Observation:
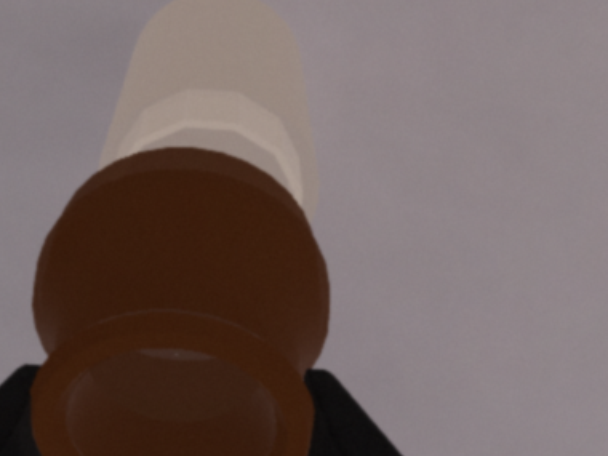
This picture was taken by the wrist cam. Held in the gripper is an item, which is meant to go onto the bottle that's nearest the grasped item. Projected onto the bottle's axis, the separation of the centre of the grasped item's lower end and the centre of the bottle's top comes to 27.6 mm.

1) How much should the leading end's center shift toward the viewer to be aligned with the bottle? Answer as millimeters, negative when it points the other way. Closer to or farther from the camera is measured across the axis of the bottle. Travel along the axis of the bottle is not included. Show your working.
Leading end at (183, 261), bottle at (205, 206)
Gap along the axis ≈ 27.6 mm
Pushed straight on, it lands at (193, 172)
Its miss has a component of 33.5 px toward the viewer
Scale that way ≈ 4.9 px/mm
Offset = 33.5 / 4.9 = 6.8 mm
Answer: -6.8
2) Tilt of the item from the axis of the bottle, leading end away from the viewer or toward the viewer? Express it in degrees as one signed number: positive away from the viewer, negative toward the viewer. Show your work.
If it were straight, the item would be seen about 35° from end-on
It's seen about 36° from end-on
Its back end leans 36 - 35 = 1° away from the viewer, so its leading end points toward the viewer
Answer: -1
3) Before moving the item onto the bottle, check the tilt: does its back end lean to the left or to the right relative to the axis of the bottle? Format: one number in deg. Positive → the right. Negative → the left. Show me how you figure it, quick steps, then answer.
Leading end at (183, 261)
30 mm back along its center line: (171, 412)
If it were straight, that would be at (167, 407)
The difference has a component of 3.9 px to the right
At about 8.51 px/mm, that's 3.9 / 8.51 = 0.5 mm
Its back end leans asin(0.5 / 30) = 1° that way, so its leading end points to the left
Answer: 1
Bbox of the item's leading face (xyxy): [54, 147, 316, 360]
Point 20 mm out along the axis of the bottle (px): (200, 271)
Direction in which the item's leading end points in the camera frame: [0.08, -0.51, 0.86]
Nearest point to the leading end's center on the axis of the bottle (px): (197, 300)
